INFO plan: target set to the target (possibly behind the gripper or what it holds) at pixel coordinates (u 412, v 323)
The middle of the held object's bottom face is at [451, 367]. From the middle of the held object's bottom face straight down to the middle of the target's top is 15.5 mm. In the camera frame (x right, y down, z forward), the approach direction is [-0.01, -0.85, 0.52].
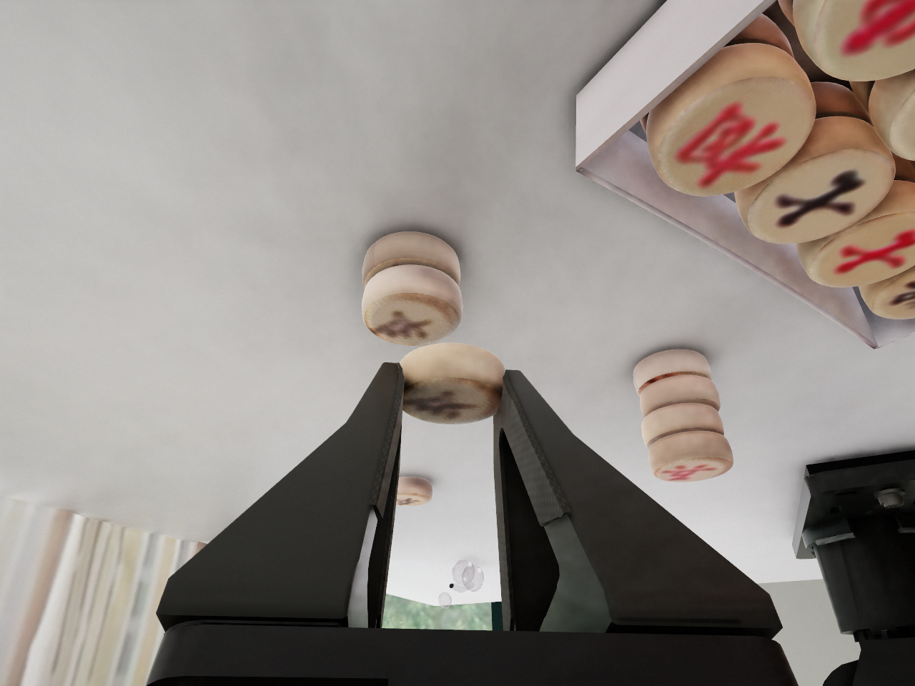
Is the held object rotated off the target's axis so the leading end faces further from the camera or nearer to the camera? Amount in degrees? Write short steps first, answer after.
If it were straight, the held object would be seen about 61° from end-on
It's seen about 61° from end-on
Its rear end leans 61 - 61 = 0°
=> 0°
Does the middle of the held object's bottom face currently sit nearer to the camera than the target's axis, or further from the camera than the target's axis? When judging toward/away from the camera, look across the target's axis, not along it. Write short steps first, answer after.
Leading end at [451, 367], target at [412, 323]
Gap along the axis ≈ 15.5 mm
Pushed straight on, it lands at [451, 314]
Its miss has a component of 9.0 px nearer to the camera
Scale that way ≈ 2.14 px/mm
Offset = 9.0 / 2.14 = 4.2 mm
=> nearer
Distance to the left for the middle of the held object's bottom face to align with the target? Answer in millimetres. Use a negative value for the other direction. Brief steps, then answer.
Leading end at [451, 367], target at [412, 323]
Gap along the axis ≈ 15.5 mm
Pushed straight on, it lands at [451, 314]
Its miss has a component of 38.9 px to the right
Scale that way ≈ 3.85 px/mm
Offset = 38.9 / 3.85 = 10.1 mm
=> 10.1
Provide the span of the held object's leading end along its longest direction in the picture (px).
107 px
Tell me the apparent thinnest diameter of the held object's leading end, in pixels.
52 px
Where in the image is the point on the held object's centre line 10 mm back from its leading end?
[450, 404]
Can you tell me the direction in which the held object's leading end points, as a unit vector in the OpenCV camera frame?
[0.01, -0.85, 0.52]
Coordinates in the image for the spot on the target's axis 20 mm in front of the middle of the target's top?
[409, 391]
